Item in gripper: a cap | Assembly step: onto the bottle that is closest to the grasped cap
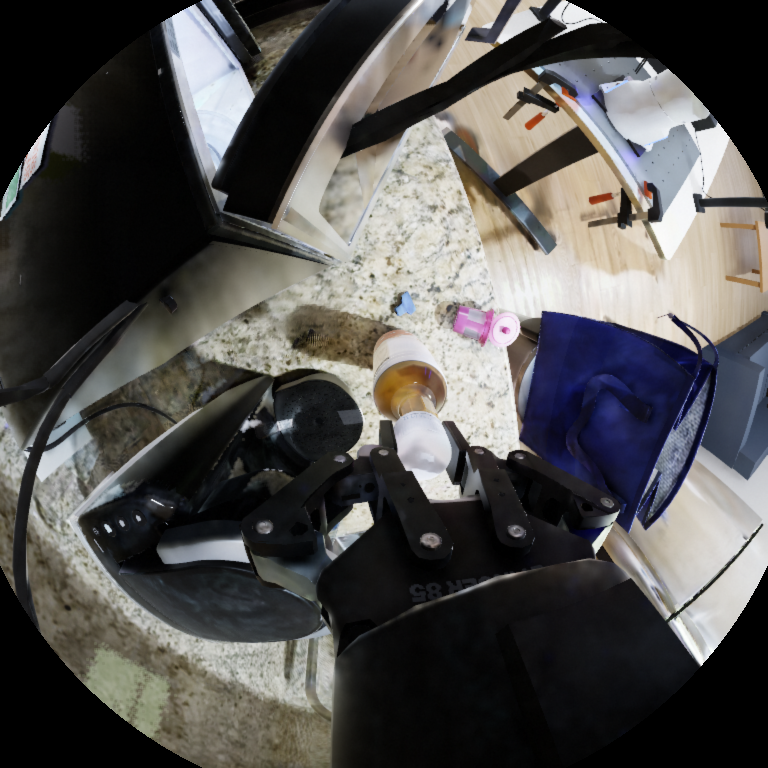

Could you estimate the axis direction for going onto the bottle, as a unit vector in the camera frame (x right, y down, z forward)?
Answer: [-0.03, -0.35, 0.94]
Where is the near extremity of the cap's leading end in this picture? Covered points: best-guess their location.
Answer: (411, 411)
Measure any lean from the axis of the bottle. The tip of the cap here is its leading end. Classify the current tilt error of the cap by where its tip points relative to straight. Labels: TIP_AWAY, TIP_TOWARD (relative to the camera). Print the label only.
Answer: TIP_AWAY
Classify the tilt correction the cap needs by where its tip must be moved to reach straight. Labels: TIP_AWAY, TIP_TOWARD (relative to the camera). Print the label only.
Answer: TIP_TOWARD
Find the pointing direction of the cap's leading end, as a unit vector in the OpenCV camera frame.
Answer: [0.02, -0.26, 0.96]
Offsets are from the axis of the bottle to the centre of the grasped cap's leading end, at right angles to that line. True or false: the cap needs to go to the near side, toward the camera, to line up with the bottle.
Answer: False
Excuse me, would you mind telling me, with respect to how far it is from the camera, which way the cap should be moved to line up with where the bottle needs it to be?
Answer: Farther from the camera
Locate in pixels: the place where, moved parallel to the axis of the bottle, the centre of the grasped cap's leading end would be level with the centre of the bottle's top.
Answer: (411, 409)
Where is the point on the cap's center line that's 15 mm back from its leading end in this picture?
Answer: (420, 448)
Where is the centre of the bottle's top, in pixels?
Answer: (422, 424)
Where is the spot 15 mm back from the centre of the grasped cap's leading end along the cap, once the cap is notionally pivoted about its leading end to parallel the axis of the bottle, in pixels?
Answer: (421, 450)
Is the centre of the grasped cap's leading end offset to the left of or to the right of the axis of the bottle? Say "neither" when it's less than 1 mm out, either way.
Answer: Left
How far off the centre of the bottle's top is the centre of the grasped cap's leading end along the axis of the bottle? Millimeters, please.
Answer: 34.9 mm
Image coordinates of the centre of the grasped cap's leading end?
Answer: (417, 435)
